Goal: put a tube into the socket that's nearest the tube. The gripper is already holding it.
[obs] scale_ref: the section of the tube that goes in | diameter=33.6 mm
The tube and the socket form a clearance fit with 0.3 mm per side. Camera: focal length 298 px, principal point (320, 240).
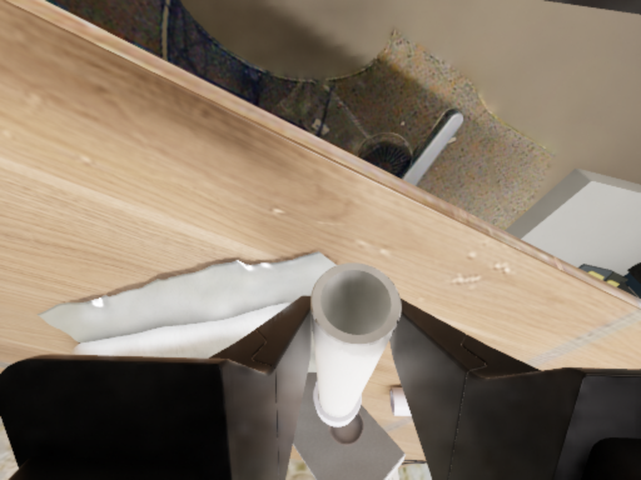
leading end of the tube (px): (336, 401)
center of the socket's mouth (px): (345, 424)
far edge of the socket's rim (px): (342, 406)
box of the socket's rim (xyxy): [329, 406, 362, 444]
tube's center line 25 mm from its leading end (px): (337, 395)
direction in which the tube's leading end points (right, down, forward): [0.02, 0.60, 0.80]
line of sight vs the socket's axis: 16°
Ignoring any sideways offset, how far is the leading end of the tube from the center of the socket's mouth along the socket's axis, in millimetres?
Can't tell exactly at this size: probably 74 to 111 mm. A closer look would settle it.
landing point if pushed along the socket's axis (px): (343, 438)
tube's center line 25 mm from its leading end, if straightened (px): (334, 388)
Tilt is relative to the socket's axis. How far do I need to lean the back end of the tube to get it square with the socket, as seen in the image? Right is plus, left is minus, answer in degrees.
-3°
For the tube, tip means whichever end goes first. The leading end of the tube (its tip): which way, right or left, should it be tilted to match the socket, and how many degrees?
Right, 3°
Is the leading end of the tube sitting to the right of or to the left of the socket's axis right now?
left
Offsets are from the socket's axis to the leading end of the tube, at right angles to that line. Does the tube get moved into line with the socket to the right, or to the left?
right
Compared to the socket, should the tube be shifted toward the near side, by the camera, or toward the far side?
Toward the far side, 11.5 mm.
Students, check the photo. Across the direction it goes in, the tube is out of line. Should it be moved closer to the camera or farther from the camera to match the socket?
Farther
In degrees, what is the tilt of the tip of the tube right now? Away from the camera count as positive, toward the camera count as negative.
+12°
